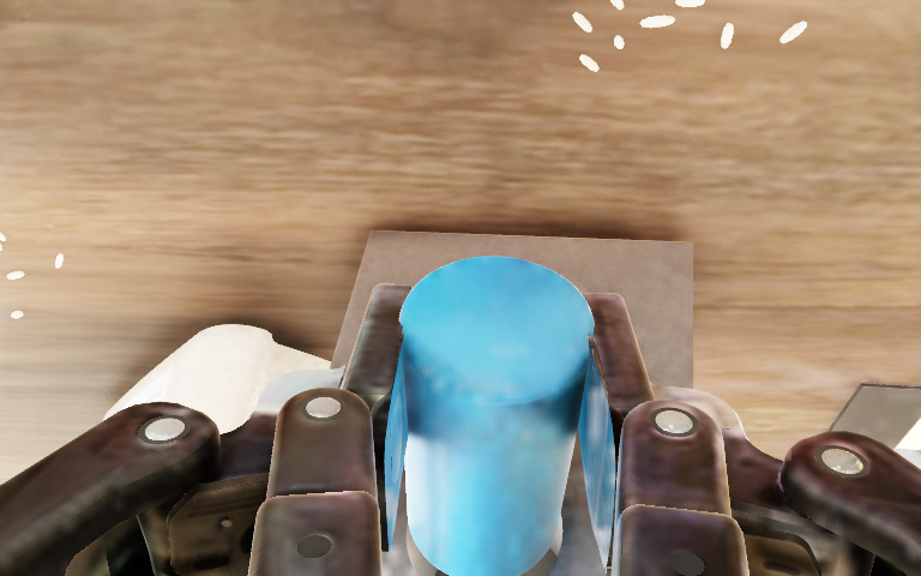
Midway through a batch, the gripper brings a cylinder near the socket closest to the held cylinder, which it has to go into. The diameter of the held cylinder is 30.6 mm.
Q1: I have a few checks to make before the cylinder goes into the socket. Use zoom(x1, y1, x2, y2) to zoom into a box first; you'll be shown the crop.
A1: zoom(320, 226, 670, 576)
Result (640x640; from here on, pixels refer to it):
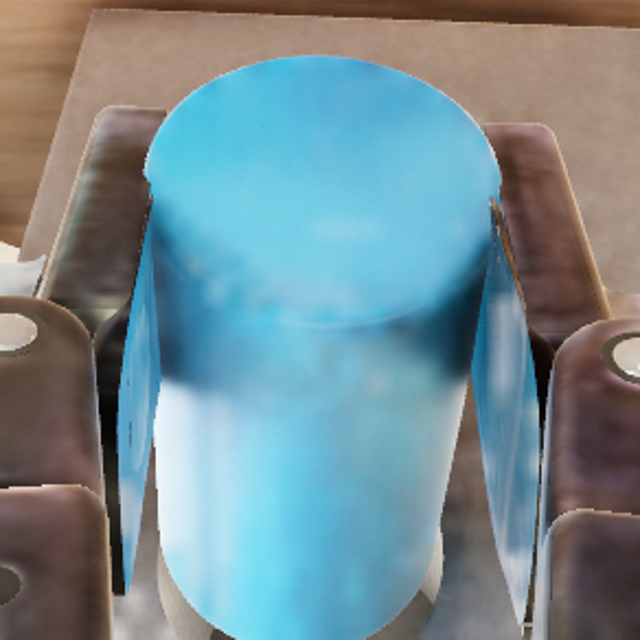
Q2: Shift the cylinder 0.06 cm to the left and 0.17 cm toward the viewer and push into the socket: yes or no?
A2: No. Tilt the cylinder's back end 9° to the left and 3° toward the viewer, pivoting on its leading end. Then make that move, and guide it straight in.
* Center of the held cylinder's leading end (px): (297, 525)
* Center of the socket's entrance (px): (299, 554)
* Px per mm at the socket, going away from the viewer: 8.4
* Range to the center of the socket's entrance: 18.6 cm
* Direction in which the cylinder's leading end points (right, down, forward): [-0.02, 0.69, 0.73]
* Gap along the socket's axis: 0.36 cm
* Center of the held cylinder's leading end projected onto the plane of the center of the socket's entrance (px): (300, 539)
